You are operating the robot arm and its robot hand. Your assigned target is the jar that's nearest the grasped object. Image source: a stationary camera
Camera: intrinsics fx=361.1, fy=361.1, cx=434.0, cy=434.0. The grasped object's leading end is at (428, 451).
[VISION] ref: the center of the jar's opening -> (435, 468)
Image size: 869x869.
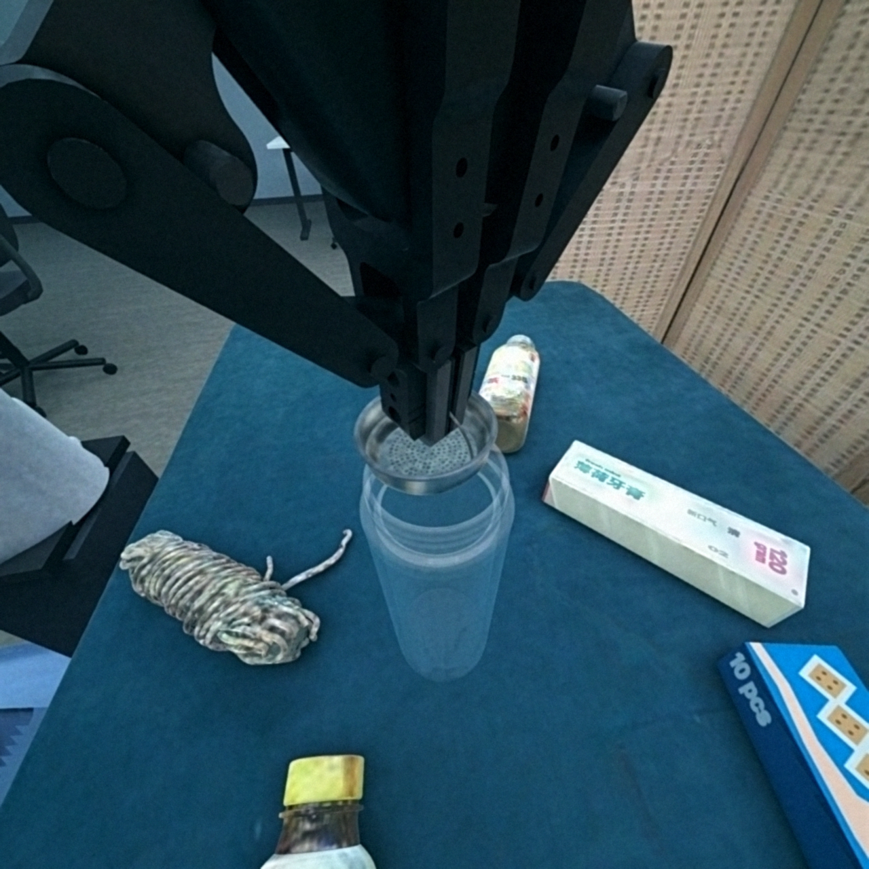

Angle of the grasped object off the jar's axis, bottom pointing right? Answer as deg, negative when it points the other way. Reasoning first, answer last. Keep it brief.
Bottom at (428, 451)
10 mm back along its center line: (426, 433)
If it were straight, that would be at (427, 432)
The difference has a component of 1.0 px left
At about 2.71 px/mm, that's 1.0 / 2.71 = 0.4 mm
Its upper end leans asin(0.4 / 10) = 2° that way, so its bottom points right
=> 2
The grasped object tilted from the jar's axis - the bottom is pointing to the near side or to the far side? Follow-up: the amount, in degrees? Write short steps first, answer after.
If it were straight, the grasped object would be seen about 43° from end-on
It's seen about 43° from end-on
Its upper end leans 43 - 43 = 0°
=> 0 degrees
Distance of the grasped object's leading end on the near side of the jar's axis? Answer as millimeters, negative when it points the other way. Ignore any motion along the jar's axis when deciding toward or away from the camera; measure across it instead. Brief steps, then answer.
Bottom at (428, 451), jar at (435, 468)
Gap along the axis ≈ 8.2 mm
Pushed straight in, it lands at (429, 465)
Its miss has a component of 3.3 px to the far side
Scale that way ≈ 1.88 px/mm
Offset = 3.3 / 1.88 = 1.8 mm
=> -1.8
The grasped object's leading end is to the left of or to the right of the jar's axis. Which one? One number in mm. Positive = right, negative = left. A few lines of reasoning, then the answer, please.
Bottom at (428, 451), jar at (435, 468)
Gap along the axis ≈ 8.2 mm
Pushed straight in, it lands at (429, 465)
Its miss has a component of 6.3 px left
Scale that way ≈ 2.48 px/mm
Offset = 6.3 / 2.48 = 2.5 mm
=> -2.5
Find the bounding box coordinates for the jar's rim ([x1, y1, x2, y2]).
[370, 424, 502, 525]
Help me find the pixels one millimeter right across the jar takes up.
2.5
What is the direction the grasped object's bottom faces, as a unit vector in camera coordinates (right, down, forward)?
[0.07, 0.71, 0.70]
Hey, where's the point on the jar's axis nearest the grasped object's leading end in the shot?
(434, 454)
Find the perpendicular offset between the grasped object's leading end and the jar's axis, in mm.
3.1
